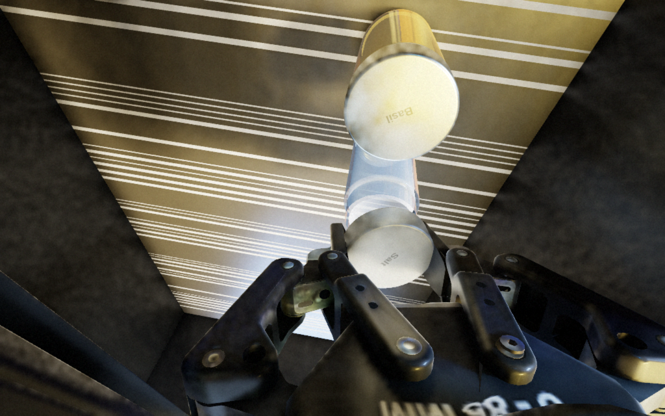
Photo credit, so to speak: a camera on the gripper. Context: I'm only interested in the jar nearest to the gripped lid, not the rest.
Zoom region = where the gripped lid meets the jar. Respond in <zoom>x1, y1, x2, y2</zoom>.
<zoom>310, 130, 460, 280</zoom>
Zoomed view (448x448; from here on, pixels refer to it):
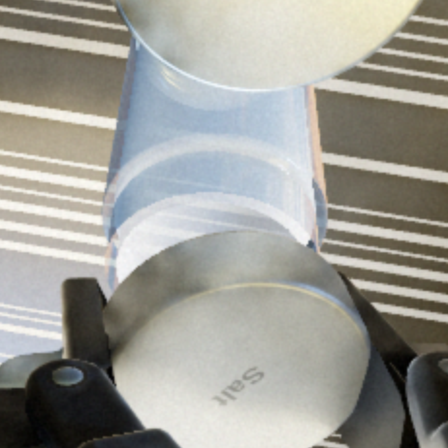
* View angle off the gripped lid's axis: 43°
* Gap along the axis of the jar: 22.7 mm
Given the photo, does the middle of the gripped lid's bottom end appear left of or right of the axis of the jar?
Right
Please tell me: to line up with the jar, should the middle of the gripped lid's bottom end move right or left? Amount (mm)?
Left, 2.5 mm
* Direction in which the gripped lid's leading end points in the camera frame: [-0.04, -0.57, 0.82]
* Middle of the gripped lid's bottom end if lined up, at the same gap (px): [209, 320]
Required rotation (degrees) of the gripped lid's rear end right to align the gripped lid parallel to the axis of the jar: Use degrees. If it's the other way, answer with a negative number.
-11
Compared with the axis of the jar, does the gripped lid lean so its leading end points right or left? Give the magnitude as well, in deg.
Left, 11°
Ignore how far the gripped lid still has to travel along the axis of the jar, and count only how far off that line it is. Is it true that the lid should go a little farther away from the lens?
No
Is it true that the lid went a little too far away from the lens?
Yes
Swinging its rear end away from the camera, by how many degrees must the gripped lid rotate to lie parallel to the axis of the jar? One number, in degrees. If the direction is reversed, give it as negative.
8
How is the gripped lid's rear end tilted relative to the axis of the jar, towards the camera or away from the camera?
Towards
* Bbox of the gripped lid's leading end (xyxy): [97, 228, 349, 419]
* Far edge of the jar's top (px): [210, 304]
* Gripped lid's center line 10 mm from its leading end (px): [234, 372]
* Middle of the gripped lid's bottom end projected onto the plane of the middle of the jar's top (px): [224, 243]
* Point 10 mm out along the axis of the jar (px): [210, 268]
